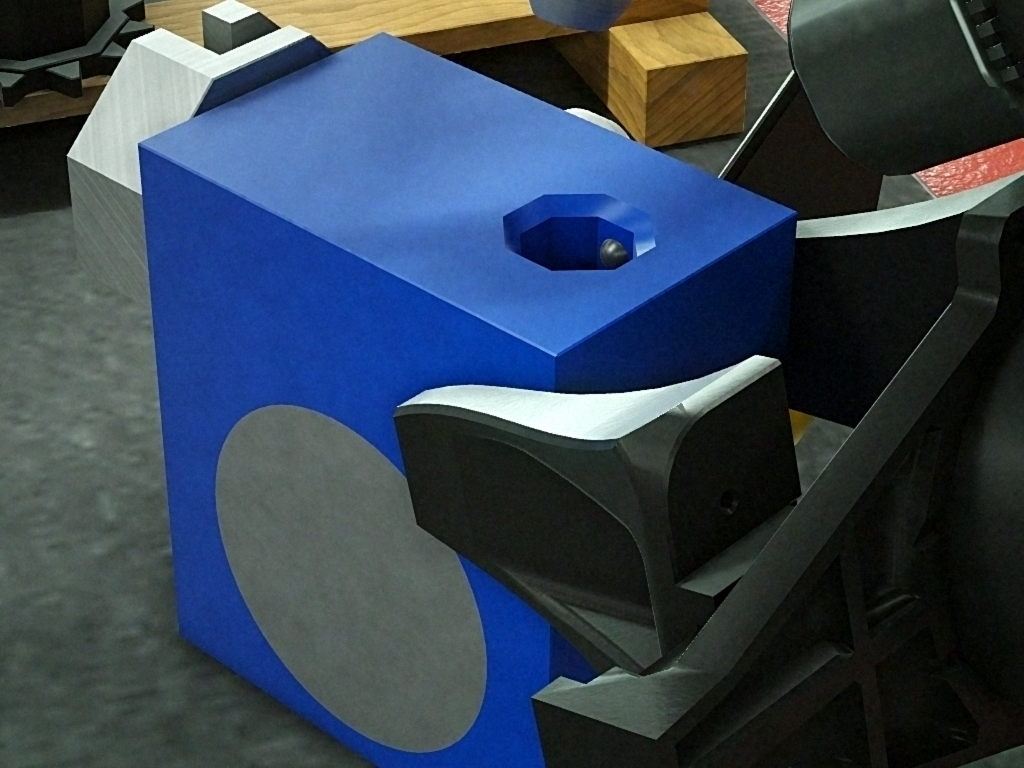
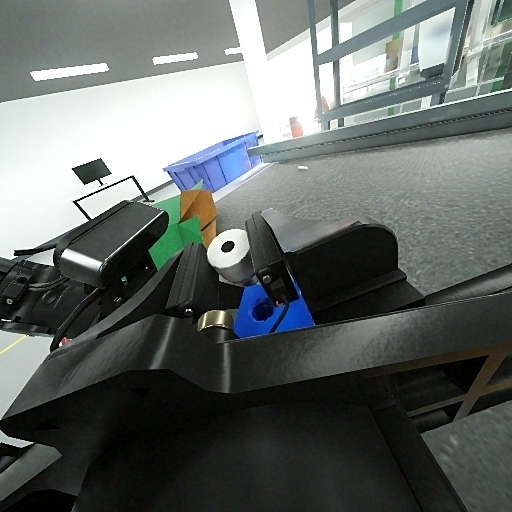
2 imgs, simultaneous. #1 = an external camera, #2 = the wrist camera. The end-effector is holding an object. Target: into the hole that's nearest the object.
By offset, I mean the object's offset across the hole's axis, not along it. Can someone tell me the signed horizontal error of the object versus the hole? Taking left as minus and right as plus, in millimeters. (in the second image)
+2 mm
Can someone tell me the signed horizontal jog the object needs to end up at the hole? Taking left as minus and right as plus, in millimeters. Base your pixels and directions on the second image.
-2 mm
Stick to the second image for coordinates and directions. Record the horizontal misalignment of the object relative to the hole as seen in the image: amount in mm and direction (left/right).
2 mm right
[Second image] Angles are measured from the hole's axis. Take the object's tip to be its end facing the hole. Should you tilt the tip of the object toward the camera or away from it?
toward
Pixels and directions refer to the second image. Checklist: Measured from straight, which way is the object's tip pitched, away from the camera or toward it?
The tip is pitched 15.9° away from the camera.
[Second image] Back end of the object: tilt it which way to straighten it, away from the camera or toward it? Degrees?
Away from the camera, 15.9°
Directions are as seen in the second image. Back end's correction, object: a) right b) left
a
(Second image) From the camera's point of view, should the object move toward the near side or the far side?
Toward the far side.
